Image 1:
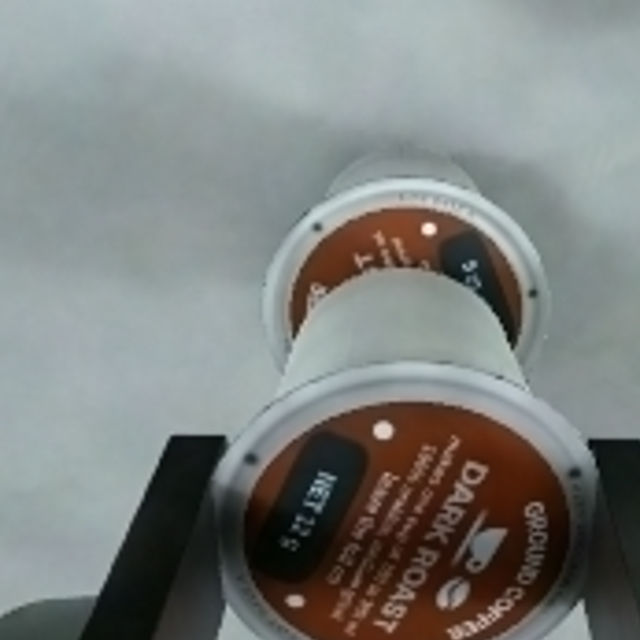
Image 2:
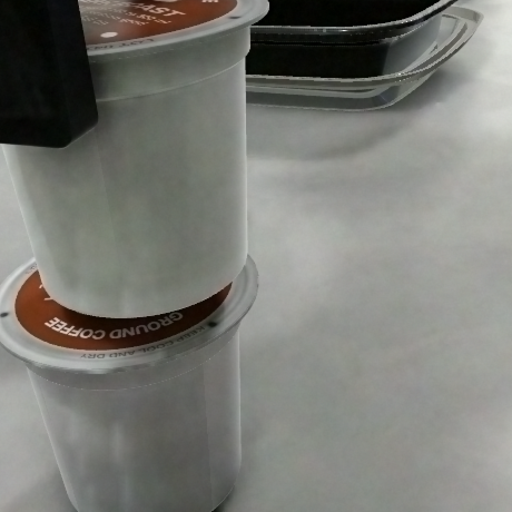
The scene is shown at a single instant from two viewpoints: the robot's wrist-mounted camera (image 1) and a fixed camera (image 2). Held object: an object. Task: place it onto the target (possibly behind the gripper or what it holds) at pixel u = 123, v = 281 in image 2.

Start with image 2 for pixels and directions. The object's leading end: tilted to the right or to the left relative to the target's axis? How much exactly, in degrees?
0°
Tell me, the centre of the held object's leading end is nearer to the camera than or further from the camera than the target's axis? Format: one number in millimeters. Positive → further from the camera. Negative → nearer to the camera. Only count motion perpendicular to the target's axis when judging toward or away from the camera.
-4.3
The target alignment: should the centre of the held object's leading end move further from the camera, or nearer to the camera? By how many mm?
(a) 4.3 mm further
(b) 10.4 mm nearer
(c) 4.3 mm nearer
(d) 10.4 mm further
a
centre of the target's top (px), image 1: [407, 319]
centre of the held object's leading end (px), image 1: [401, 365]
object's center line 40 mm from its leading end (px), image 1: [406, 516]
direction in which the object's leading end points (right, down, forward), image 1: [-0.05, -0.43, 0.90]
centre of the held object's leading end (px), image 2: [145, 264]
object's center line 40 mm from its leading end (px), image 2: [112, 45]
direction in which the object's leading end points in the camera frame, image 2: [0.10, 0.91, 0.40]
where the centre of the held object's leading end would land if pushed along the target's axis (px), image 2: [149, 288]
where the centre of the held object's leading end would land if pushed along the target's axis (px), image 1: [400, 350]
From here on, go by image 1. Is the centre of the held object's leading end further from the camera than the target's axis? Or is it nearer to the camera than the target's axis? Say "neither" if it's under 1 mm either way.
further
